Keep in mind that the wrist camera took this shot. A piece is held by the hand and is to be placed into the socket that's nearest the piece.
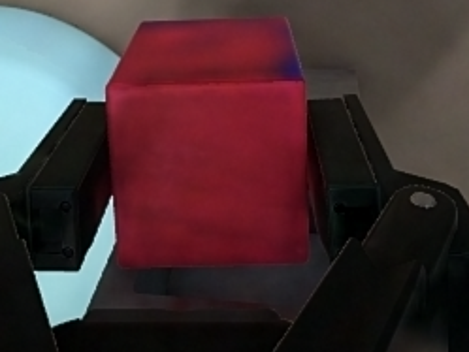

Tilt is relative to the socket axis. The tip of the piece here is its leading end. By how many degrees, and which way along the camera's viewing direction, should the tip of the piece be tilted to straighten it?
5° away from the camera

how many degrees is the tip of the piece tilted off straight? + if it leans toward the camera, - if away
+5°

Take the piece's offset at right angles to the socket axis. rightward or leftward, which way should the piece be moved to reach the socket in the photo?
rightward

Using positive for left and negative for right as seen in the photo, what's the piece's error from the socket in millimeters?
+8 mm

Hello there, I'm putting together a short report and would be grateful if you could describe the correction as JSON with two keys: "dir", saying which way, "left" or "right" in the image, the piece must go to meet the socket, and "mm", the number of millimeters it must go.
{"dir": "right", "mm": 8}

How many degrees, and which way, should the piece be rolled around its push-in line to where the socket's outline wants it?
7° clockwise.
